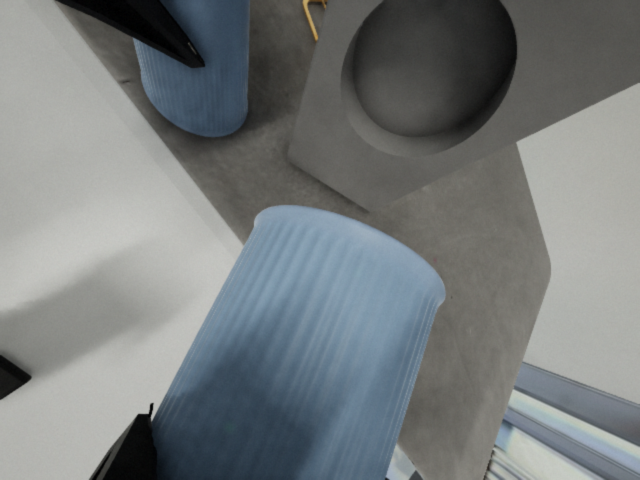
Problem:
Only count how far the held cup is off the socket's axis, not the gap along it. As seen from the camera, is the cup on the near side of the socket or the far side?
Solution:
far

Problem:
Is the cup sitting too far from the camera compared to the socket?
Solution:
Yes

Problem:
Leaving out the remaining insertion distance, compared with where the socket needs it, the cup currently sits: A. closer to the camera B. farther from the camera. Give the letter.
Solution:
B

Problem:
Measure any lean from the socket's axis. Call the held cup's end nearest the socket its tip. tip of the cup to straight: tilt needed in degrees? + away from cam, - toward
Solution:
-9°

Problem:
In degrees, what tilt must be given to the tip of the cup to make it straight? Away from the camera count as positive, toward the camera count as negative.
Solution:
-9°
